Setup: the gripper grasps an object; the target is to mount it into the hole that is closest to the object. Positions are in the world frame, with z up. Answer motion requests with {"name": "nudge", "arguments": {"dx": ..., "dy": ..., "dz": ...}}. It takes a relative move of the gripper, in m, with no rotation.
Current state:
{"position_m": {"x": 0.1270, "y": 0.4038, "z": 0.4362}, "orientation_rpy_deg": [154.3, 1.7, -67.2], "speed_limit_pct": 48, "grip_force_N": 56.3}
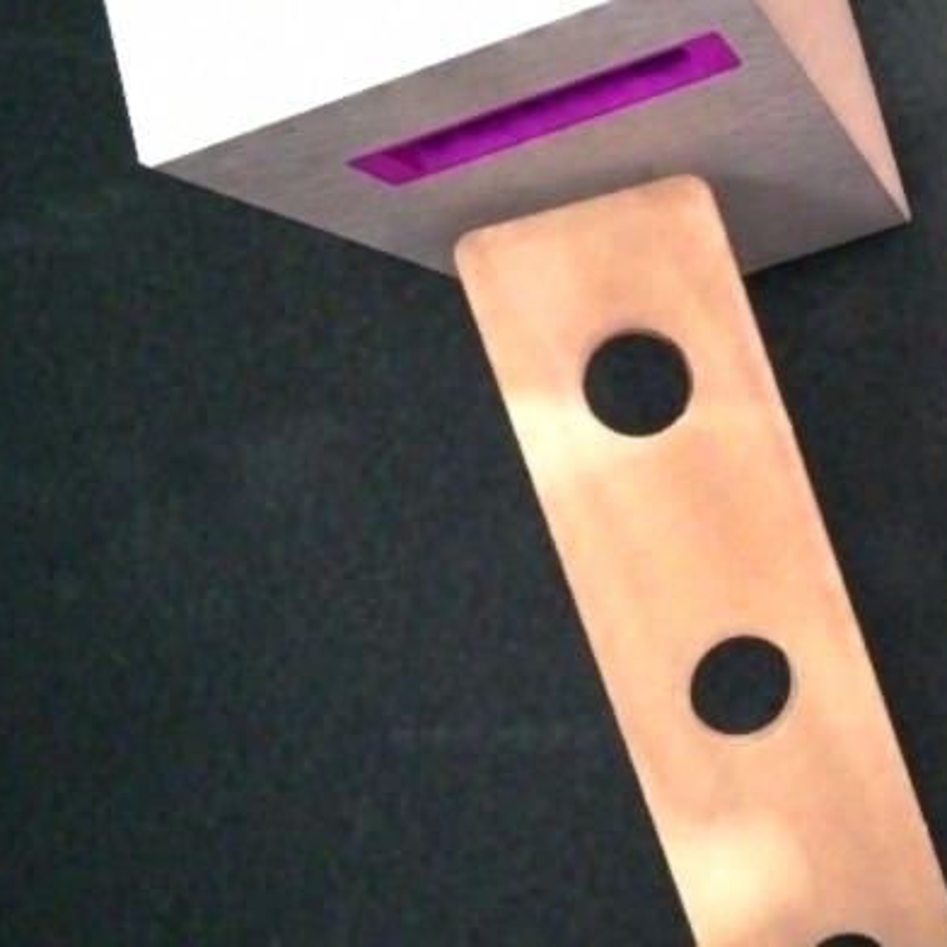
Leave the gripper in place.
{"name": "nudge", "arguments": {"dx": 0.0000, "dy": 0.0000, "dz": 0.0000}}
